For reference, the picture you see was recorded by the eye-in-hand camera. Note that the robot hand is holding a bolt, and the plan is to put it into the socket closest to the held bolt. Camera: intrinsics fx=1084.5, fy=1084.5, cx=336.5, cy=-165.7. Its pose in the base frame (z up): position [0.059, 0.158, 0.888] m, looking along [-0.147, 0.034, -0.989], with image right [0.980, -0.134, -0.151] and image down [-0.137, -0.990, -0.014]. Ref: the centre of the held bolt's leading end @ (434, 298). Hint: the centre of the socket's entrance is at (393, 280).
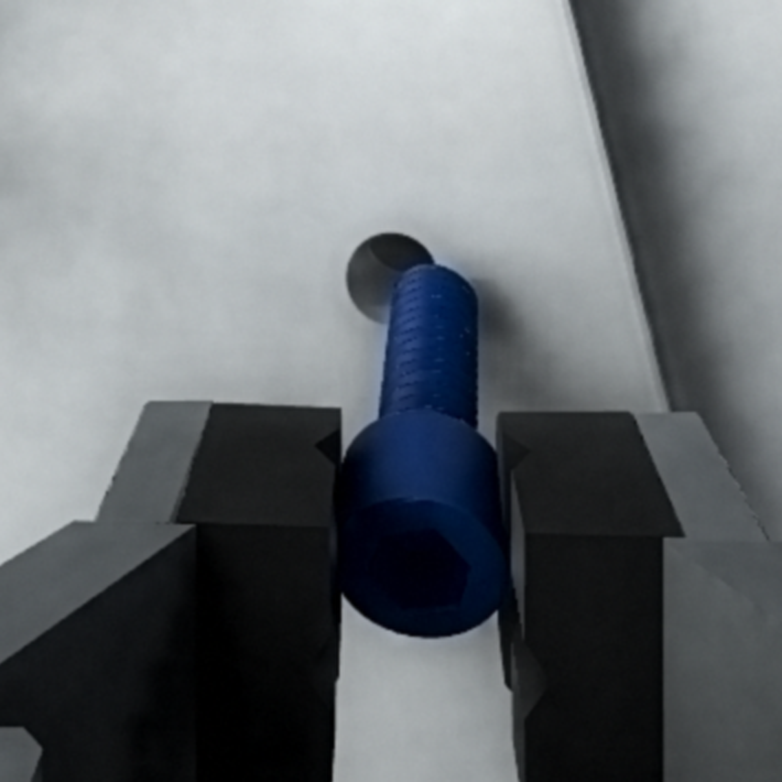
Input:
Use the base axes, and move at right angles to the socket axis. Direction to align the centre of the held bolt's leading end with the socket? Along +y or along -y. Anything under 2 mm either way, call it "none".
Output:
none

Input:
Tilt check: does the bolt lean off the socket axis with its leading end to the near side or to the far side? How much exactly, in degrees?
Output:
15 deg to the near side

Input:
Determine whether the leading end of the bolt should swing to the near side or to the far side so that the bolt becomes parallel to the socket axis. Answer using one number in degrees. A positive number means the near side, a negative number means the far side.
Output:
-15

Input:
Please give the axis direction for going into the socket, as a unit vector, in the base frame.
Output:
[0.00, 0.00, -1.00]

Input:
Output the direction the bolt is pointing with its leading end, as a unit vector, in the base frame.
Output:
[0.02, 0.27, -0.96]

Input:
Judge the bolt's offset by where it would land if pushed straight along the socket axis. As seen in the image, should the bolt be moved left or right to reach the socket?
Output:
Left

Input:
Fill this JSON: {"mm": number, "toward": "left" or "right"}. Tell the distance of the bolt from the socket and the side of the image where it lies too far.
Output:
{"mm": 4.2, "toward": "right"}

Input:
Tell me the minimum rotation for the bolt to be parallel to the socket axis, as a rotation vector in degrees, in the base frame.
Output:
[-16, 1, 0]

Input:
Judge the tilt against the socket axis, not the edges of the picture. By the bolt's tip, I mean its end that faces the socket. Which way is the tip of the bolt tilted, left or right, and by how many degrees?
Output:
Left, 4 degrees

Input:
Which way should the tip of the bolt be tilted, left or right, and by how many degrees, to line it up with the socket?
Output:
Right, 4 degrees
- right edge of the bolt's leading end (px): (477, 307)
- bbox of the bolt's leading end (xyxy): [392, 261, 478, 334]
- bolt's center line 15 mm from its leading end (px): (427, 422)
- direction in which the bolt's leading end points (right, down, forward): [0.13, -0.26, 0.96]
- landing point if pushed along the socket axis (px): (436, 285)
